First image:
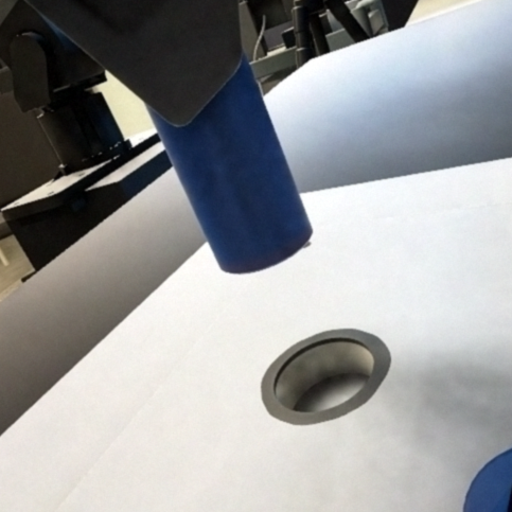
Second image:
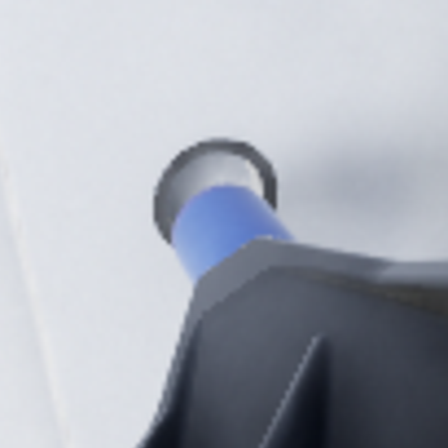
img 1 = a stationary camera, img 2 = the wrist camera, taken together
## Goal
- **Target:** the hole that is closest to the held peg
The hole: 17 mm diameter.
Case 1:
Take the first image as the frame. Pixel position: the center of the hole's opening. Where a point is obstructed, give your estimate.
[322, 371]
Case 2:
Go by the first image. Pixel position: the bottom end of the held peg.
[266, 248]
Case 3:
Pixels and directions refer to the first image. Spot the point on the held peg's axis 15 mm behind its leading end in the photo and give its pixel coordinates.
[230, 163]
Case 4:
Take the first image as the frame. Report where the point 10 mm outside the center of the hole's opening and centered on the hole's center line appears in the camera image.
[302, 322]
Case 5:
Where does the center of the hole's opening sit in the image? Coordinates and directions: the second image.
[215, 201]
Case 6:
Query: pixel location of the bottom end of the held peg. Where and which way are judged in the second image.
[222, 233]
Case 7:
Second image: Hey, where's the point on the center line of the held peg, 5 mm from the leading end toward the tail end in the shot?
[231, 245]
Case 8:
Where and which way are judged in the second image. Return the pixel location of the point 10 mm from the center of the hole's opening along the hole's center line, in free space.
[232, 223]
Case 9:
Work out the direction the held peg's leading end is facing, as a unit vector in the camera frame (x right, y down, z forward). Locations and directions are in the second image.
[-0.17, -0.23, 0.96]
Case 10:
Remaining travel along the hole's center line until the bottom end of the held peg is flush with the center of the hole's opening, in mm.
21 mm
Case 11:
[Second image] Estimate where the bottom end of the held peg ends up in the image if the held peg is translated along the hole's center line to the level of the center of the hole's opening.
[187, 183]
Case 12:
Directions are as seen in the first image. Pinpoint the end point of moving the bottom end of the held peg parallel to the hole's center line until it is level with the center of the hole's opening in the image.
[310, 353]
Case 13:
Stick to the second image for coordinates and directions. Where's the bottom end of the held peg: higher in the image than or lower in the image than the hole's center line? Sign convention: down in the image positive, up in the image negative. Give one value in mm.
-3
